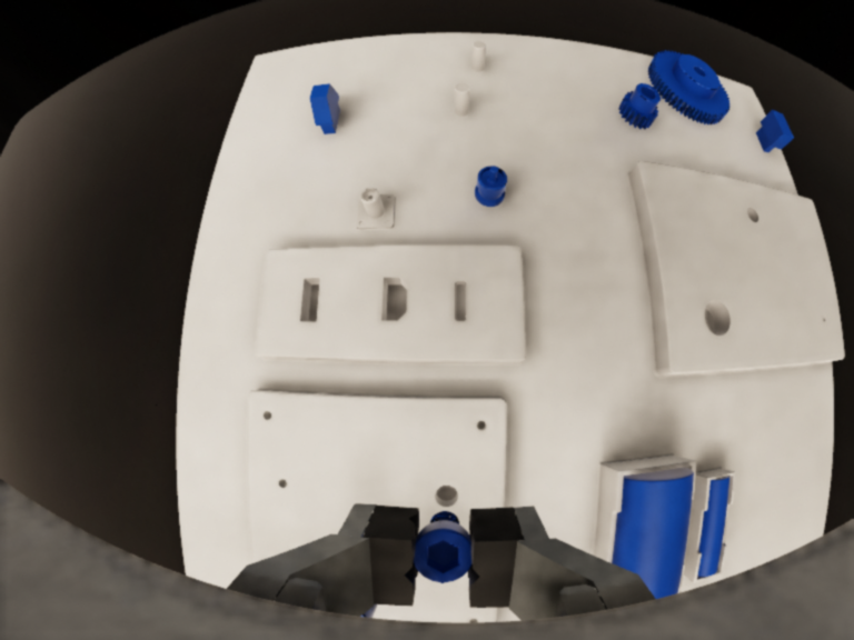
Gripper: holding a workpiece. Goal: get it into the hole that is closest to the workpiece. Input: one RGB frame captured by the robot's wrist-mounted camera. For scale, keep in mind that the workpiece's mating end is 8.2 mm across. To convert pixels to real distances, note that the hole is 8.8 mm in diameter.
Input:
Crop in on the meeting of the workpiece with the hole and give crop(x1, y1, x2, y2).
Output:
crop(380, 430, 530, 580)
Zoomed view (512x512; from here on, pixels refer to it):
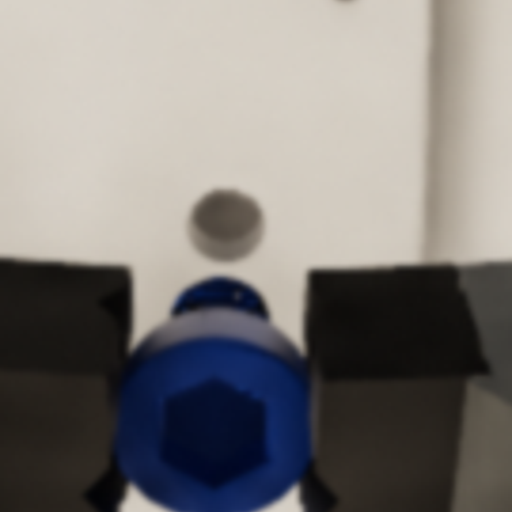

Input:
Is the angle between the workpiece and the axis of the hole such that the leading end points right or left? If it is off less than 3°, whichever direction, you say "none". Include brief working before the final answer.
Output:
Leading end at (219, 322)
20 mm back along its center line: (216, 395)
If it were straight, that would be at (216, 413)
The difference has a component of 1.1 px left
At about 15.02 px/mm, that's 1.1 / 15.02 = 0.1 mm
Its tail end leans asin(0.1 / 20) = 0° that way
=> none

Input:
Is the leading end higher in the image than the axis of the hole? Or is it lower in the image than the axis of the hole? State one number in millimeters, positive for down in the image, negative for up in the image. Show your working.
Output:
Leading end at (219, 322), hole at (226, 225)
Gap along the axis ≈ 47.7 mm
Pushed straight in, it lands at (223, 193)
Its miss has a component of 32.2 px up in the image
Scale that way ≈ 8.06 px/mm
Offset = 32.2 / 8.06 = 4.0 mm
=> -4.0

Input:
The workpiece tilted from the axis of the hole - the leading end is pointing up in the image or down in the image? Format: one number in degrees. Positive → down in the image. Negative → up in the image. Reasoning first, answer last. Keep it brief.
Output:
Leading end at (219, 322)
20 mm back along its center line: (216, 395)
If it were straight, that would be at (216, 413)
The difference has a component of 18.6 px up in the image
At about 13.09 px/mm, that's 18.6 / 13.09 = 1.4 mm
Its tail end leans asin(1.4 / 20) = 4° that way, so its leading end points down in the image
=> +4
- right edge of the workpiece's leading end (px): (271, 322)
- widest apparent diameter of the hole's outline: 76 px
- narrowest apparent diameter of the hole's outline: 71 px
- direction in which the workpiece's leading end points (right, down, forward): [0.06, 0.27, 0.96]
